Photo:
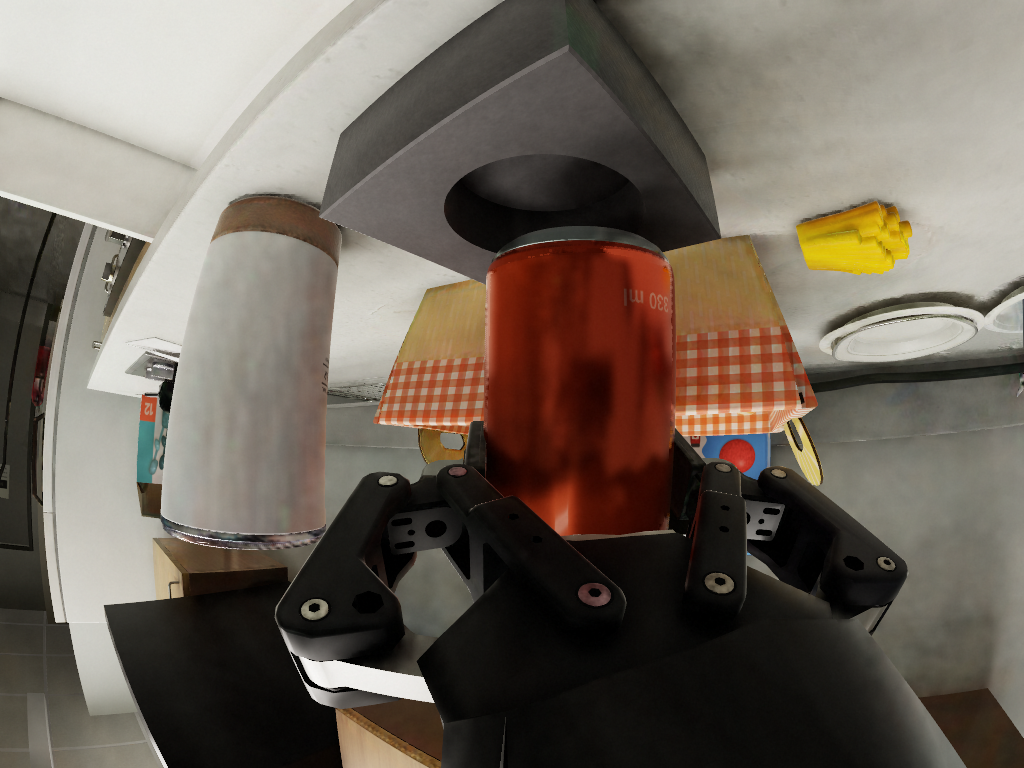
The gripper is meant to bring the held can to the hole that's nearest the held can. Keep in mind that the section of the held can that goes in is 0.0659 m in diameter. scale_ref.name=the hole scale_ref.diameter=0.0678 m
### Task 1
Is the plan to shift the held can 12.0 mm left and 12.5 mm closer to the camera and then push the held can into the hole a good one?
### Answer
No. Swing the held can's back end 10° closer to the camera, pivoting on its leading end. Then make that move, and push it straight in.
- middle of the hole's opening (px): [544, 216]
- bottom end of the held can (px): [579, 249]
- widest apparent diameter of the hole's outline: 201 px
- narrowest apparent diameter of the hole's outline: 105 px
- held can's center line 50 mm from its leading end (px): [580, 390]
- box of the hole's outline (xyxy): [443, 154, 645, 259]
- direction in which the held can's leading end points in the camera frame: [0.01, -1.00, 0.00]
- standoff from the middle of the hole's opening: 6.5 mm
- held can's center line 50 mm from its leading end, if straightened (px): [581, 388]
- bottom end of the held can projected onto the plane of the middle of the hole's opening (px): [579, 234]
